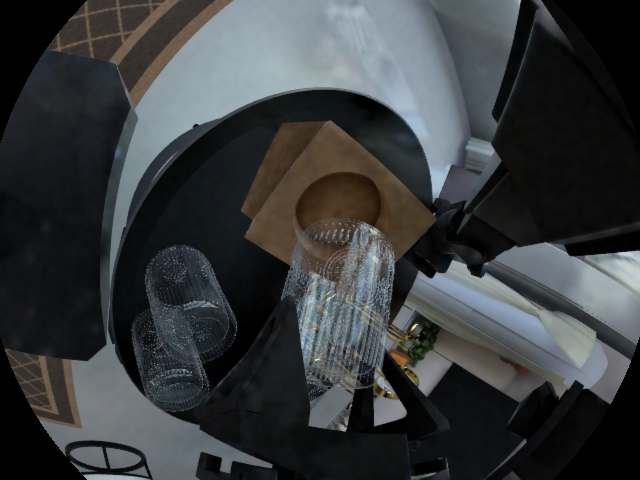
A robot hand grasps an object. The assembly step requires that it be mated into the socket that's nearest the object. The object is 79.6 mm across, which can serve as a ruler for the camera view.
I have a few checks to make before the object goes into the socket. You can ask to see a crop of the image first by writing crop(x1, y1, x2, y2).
crop(220, 120, 530, 430)
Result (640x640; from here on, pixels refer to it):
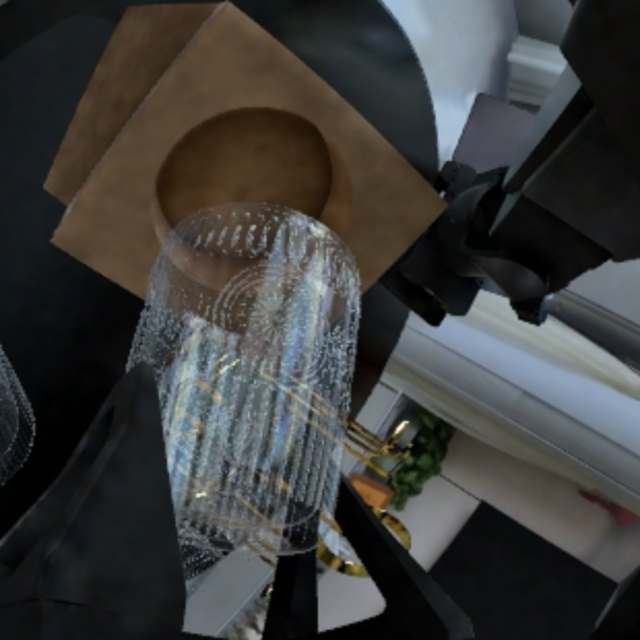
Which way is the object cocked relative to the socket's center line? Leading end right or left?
right
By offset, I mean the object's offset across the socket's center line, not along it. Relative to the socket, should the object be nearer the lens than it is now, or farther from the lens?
Nearer
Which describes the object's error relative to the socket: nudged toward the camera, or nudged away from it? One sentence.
It's nudged away from the camera.
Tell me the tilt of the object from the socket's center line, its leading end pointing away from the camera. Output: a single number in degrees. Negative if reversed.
-12
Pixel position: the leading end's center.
(257, 280)
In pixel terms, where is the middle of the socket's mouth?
(254, 208)
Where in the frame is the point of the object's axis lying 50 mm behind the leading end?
(236, 393)
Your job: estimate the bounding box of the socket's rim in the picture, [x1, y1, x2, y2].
[151, 107, 352, 293]
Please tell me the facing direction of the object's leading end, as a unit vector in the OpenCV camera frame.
[0.21, -0.69, 0.70]
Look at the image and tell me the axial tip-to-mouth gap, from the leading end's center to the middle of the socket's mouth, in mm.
14.5 mm
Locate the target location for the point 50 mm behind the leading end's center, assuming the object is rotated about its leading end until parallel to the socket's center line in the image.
(280, 367)
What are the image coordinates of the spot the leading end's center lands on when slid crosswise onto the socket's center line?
(260, 224)
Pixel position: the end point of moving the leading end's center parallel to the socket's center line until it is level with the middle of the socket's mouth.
(252, 261)
